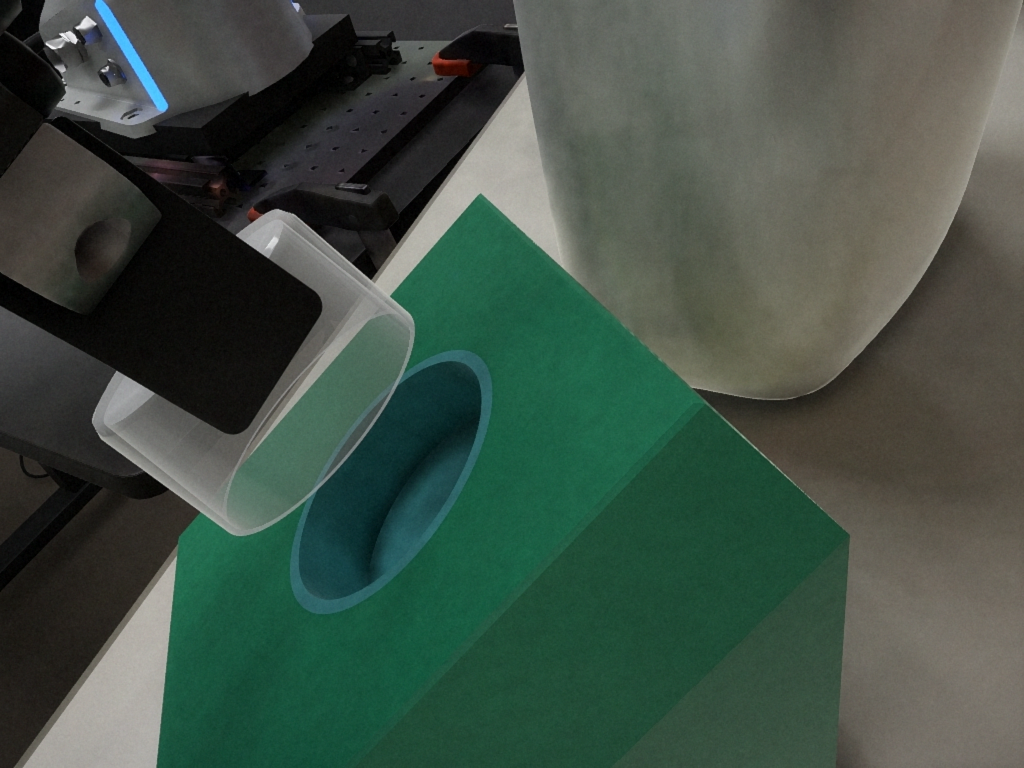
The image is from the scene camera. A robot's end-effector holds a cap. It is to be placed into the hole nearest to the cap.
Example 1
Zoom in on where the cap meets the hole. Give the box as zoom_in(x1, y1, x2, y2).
zoom_in(130, 220, 580, 670)
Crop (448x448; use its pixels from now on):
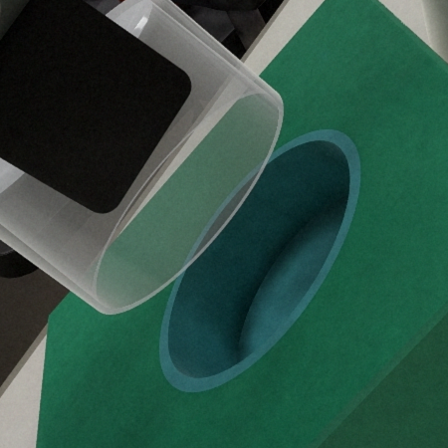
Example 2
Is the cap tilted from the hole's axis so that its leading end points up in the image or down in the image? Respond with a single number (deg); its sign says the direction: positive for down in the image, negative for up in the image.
4.4
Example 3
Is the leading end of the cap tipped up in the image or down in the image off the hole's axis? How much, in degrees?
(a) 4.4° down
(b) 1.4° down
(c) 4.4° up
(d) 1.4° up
a
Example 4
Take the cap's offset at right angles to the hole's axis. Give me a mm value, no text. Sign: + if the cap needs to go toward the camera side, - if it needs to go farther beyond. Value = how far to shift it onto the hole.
-1.0
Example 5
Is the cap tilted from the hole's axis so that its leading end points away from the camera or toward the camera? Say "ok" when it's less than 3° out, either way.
ok
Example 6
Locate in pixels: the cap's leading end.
(186, 196)
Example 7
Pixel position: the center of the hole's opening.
(254, 252)
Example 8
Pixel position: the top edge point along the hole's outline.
(328, 140)
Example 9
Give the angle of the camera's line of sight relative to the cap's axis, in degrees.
71.6
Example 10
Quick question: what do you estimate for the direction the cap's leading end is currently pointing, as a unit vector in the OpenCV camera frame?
[0.66, 0.61, 0.45]
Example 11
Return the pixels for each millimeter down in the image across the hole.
5.8
